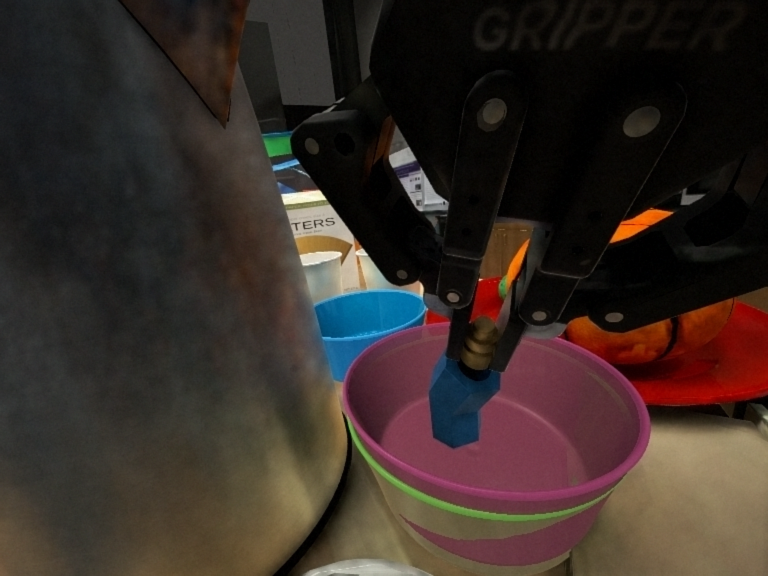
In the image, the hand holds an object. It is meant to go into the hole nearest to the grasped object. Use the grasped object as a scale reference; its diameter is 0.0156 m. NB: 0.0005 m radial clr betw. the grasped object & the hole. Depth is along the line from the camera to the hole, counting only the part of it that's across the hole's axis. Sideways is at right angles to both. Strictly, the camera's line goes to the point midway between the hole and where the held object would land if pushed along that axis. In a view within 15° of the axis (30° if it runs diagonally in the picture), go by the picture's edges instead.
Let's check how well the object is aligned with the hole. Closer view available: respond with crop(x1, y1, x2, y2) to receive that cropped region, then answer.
crop(430, 300, 530, 400)
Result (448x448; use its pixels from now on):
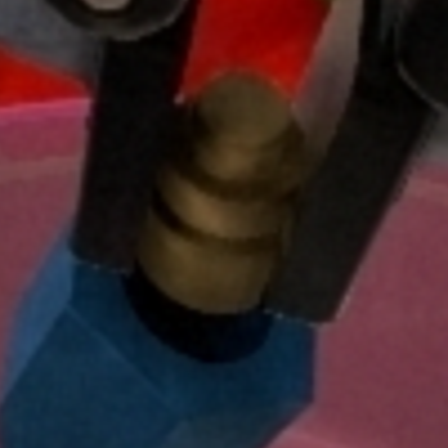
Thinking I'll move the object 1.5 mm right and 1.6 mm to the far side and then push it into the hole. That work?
Not yet. That move goes the wrong way. Swing the object's back end 11° right and 11° to the far side, pivoting on its leading end. Shift the object 1.5 mm right and 1.6 mm to the near side. Then slide it straight in.
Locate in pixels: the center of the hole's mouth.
(196,288)
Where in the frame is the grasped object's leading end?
(209,246)
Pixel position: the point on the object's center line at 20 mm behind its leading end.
(239,133)
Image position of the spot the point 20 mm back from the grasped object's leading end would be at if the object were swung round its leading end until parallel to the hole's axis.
(295,132)
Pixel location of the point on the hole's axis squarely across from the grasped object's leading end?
(214,265)
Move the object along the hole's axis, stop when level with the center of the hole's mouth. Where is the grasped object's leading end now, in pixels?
(191,269)
